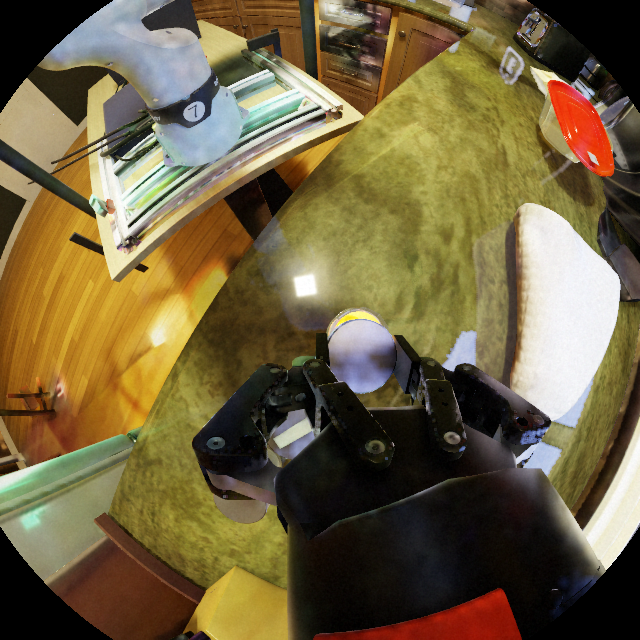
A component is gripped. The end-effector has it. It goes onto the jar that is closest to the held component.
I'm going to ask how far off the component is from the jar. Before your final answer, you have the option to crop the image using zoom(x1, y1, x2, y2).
zoom(260, 250, 430, 420)
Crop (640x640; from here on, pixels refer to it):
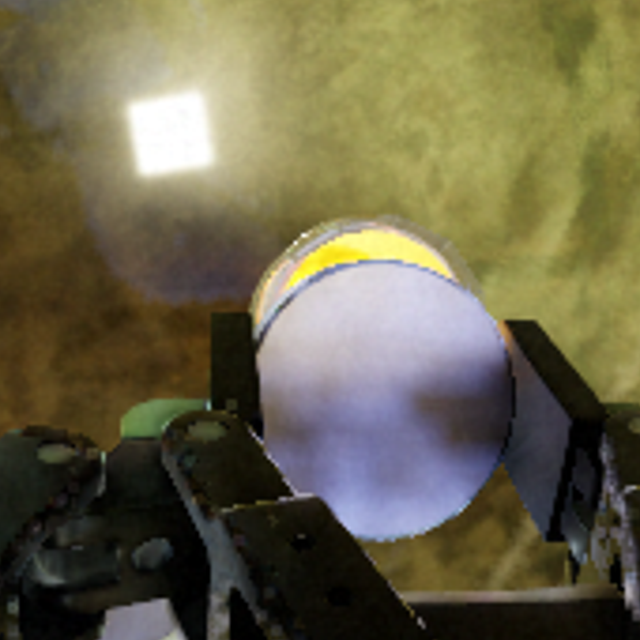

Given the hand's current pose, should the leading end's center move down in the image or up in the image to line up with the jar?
Up

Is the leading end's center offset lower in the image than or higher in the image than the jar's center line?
Lower

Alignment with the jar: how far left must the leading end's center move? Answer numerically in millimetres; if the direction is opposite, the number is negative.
-2

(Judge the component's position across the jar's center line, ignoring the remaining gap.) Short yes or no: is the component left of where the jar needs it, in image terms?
Yes
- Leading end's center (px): [370, 394]
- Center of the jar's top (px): [379, 328]
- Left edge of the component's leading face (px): [235, 394]
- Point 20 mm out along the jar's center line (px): [395, 322]
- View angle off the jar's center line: 8°
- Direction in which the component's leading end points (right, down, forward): [0.02, 0.09, 1.00]

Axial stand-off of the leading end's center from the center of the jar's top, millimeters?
Unclear from nearly end-on: roughly 0 to 15 mm. A look from the side would help.
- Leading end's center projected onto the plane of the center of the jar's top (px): [369, 393]
